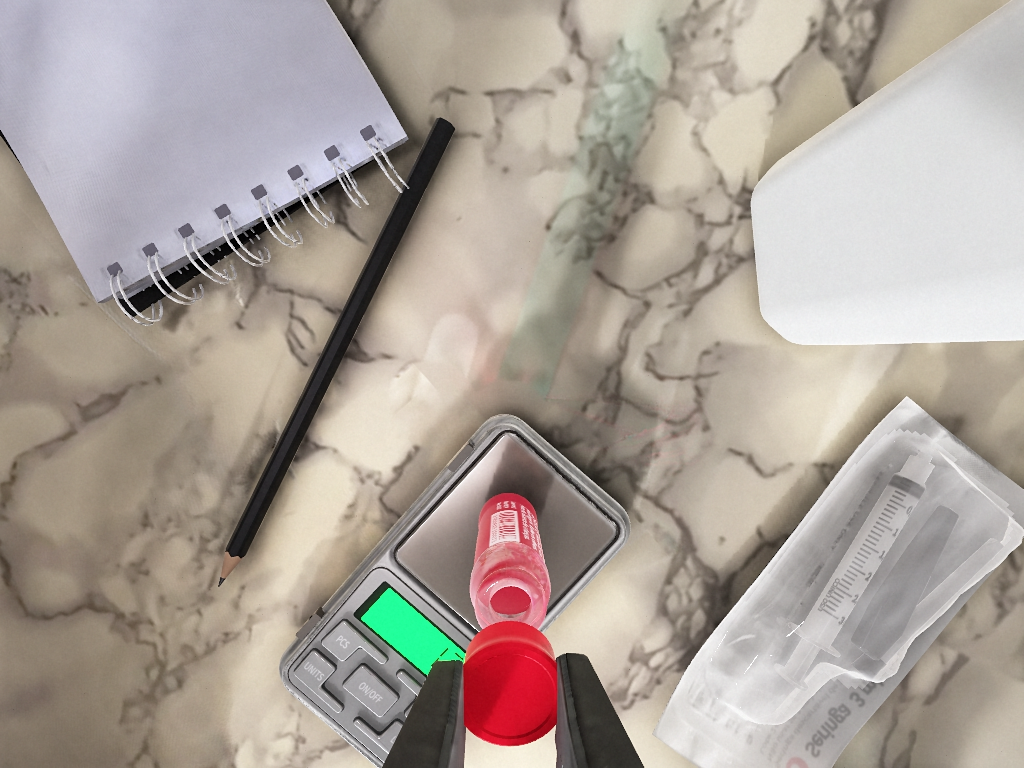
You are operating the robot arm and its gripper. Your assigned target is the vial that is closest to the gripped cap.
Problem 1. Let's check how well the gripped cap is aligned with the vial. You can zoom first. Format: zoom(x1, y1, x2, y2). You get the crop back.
zoom(400, 510, 620, 730)
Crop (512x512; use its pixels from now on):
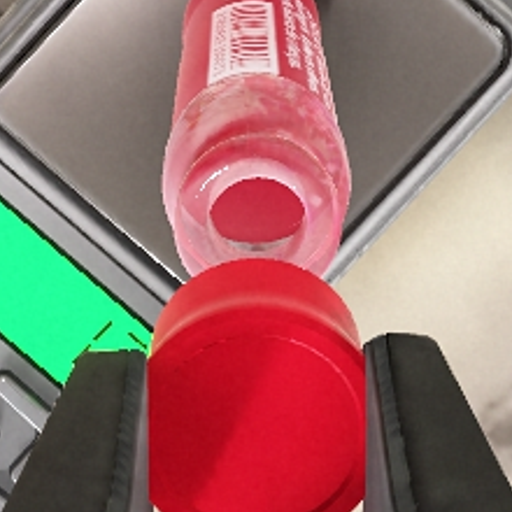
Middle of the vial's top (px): (258, 229)
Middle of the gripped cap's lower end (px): (255, 354)
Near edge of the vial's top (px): (255, 145)
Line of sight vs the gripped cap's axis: 34°
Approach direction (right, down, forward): [-0.02, -0.07, 1.00]
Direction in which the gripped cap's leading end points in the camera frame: [-0.01, -0.12, 0.99]
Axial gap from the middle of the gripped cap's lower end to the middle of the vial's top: 0.0207 m
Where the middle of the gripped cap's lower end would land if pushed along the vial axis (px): (252, 227)
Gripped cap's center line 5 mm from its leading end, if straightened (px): (256, 393)
